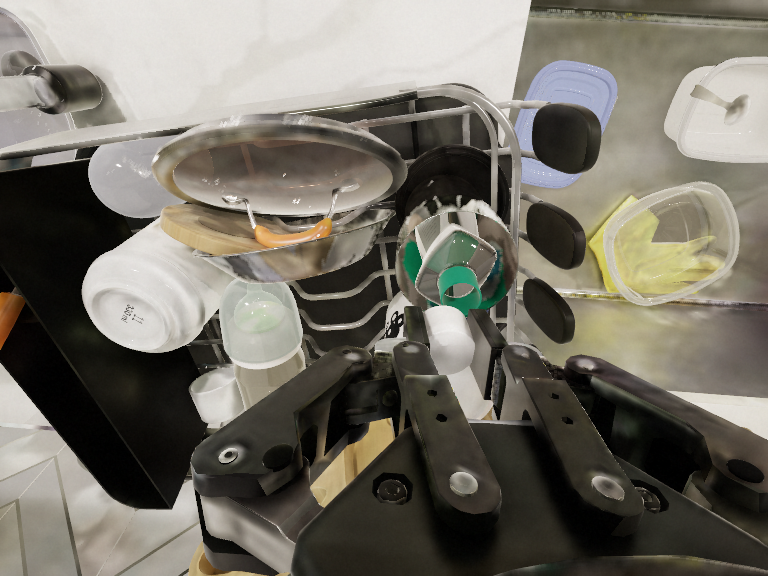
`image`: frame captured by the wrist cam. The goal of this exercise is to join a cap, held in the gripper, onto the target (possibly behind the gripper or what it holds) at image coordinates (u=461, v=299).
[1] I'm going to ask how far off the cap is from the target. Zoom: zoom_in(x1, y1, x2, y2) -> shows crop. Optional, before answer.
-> zoom_in(340, 220, 510, 390)
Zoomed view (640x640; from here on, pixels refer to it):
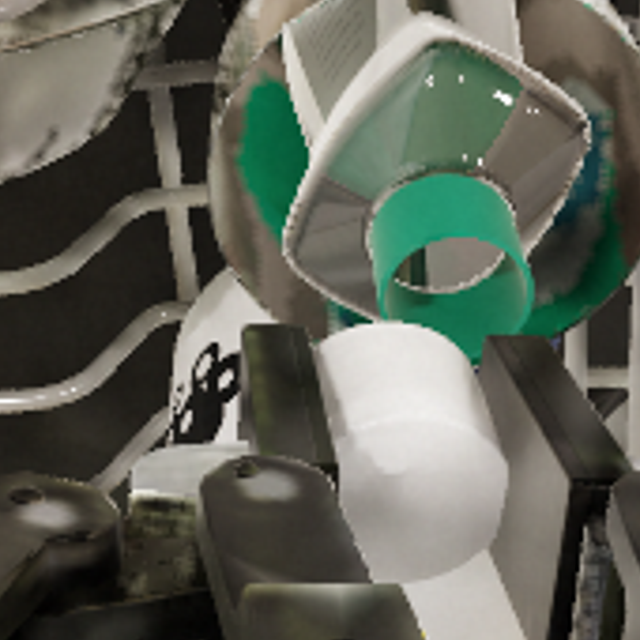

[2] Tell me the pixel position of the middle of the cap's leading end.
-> (379, 406)

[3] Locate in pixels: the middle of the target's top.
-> (455, 298)

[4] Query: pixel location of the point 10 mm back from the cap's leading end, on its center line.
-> (392, 458)

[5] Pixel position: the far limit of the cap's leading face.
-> (393, 483)

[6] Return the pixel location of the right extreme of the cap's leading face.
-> (479, 387)

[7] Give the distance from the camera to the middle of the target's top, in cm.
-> 19.6 cm

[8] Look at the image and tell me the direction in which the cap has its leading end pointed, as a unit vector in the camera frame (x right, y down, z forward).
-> [-0.02, -0.49, 0.87]

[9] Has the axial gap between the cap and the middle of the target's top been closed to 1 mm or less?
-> no

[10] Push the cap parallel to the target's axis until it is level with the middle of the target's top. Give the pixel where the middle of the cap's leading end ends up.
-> (366, 293)

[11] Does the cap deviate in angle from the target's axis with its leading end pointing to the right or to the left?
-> left

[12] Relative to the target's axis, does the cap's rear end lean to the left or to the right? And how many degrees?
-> 4.7° right

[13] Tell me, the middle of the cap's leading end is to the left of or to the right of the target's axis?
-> left

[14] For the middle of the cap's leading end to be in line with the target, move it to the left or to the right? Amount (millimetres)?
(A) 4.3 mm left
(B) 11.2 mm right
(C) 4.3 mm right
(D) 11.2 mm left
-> B

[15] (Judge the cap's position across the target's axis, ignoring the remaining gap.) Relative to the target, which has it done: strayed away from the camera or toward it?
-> toward

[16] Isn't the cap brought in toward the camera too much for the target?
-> Yes
